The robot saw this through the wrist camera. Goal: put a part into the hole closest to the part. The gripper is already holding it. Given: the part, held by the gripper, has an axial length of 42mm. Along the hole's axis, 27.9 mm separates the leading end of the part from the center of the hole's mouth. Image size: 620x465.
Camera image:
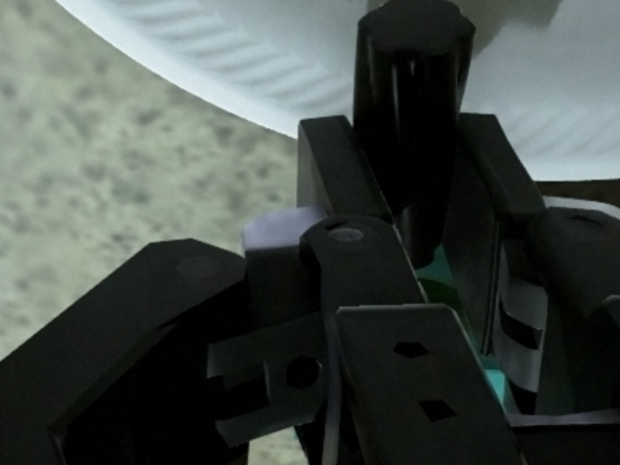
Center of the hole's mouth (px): (425, 310)
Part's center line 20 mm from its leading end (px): (399, 146)
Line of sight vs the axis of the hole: 41 degrees
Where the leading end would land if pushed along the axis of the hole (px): (381, 353)

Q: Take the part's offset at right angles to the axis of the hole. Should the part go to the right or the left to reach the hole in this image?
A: The right

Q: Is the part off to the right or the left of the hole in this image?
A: The left

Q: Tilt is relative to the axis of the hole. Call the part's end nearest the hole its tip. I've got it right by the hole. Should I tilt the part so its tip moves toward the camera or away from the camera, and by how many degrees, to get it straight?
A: Tip away from the camera, 5°

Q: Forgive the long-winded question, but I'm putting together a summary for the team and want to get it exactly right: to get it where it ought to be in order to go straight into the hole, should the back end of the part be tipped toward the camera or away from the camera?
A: Toward

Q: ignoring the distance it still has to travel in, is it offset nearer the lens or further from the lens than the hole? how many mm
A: nearer the lens, 12 mm

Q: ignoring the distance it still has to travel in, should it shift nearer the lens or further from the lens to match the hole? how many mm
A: further from the lens, 12 mm
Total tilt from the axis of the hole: 5 degrees
